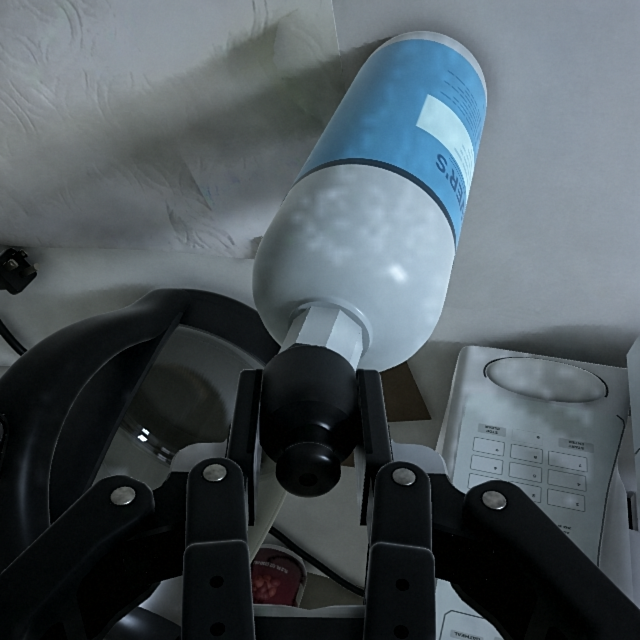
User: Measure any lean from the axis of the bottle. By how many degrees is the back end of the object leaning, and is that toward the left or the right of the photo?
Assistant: 13°, toward the right.

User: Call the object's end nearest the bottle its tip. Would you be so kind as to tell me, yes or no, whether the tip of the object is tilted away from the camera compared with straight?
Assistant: Yes
